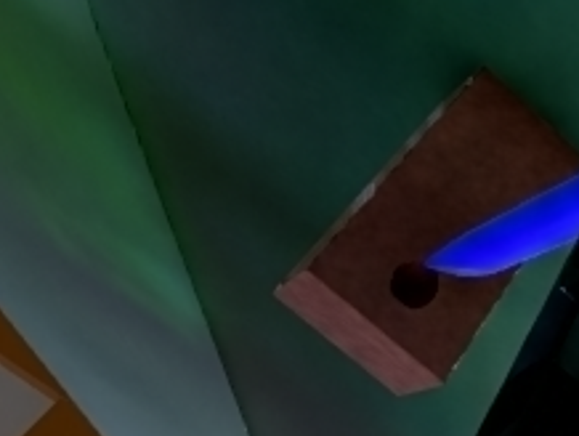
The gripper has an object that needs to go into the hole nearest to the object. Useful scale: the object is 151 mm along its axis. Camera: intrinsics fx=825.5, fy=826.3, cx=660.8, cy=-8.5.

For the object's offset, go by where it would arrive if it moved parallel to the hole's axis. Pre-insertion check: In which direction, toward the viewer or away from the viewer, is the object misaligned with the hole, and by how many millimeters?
Away from the viewer, 2.4 mm

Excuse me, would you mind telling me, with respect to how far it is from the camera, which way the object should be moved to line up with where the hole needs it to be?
Nearer the camera

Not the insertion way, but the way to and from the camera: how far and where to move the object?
2.4 mm closer to the camera
